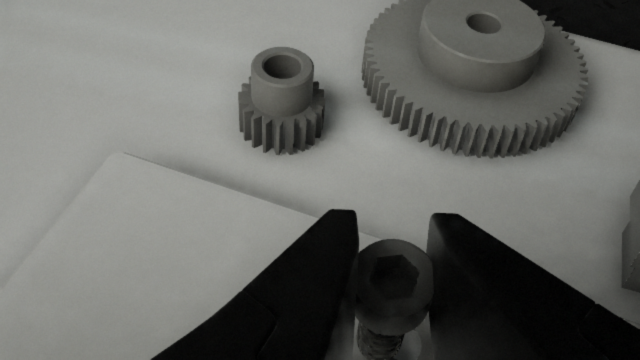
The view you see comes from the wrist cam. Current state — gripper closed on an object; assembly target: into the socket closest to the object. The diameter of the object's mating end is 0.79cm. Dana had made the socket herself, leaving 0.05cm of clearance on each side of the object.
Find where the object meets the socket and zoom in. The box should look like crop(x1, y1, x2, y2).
crop(280, 150, 490, 360)
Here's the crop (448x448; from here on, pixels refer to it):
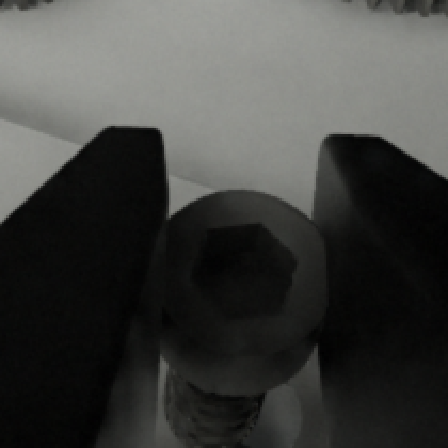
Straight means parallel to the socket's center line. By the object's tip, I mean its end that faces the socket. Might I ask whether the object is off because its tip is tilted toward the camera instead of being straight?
No
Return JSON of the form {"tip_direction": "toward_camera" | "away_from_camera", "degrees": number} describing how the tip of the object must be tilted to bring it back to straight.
{"tip_direction": "toward_camera", "degrees": 11}
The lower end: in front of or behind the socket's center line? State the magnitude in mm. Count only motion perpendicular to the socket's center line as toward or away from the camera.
In front, 5.1 mm
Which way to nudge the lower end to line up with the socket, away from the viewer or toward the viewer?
Away
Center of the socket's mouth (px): (250, 412)
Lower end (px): (210, 405)
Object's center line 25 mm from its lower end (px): (239, 288)
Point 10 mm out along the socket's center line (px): (266, 353)
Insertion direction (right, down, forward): [-0.06, 0.66, 0.75]
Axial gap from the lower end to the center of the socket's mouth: 8.0 mm
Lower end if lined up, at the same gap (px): (263, 365)
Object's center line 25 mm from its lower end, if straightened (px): (252, 229)
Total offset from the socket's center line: 6.1 mm
